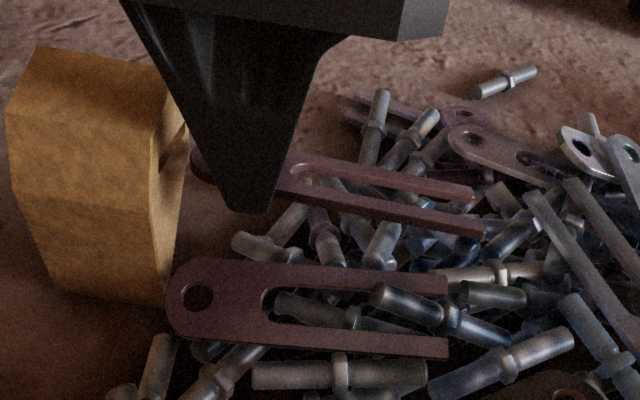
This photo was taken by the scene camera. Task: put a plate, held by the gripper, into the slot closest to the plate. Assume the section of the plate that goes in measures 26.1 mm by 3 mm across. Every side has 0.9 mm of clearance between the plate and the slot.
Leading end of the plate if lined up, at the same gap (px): (191, 148)
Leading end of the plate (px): (191, 153)
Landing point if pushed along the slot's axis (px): (172, 150)
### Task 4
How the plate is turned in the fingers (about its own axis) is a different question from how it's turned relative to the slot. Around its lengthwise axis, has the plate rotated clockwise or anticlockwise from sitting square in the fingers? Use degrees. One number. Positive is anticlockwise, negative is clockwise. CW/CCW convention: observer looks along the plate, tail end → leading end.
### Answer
0
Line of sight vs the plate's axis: 80 degrees
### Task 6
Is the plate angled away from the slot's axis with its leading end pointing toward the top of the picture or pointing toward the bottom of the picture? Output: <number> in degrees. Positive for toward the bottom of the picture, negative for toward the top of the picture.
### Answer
-1
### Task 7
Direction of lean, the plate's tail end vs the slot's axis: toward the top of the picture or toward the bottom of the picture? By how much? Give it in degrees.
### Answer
1 degree down
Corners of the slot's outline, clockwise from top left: (185, 119), (184, 133), (158, 174), (158, 159)
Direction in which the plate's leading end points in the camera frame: [-0.98, -0.20, -0.05]
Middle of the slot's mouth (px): (172, 145)
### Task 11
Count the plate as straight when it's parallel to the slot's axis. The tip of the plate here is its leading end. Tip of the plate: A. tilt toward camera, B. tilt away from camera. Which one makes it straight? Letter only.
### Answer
B
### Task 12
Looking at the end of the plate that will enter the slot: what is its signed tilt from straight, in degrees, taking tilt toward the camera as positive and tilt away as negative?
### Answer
2°
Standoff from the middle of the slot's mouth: 5.4 mm
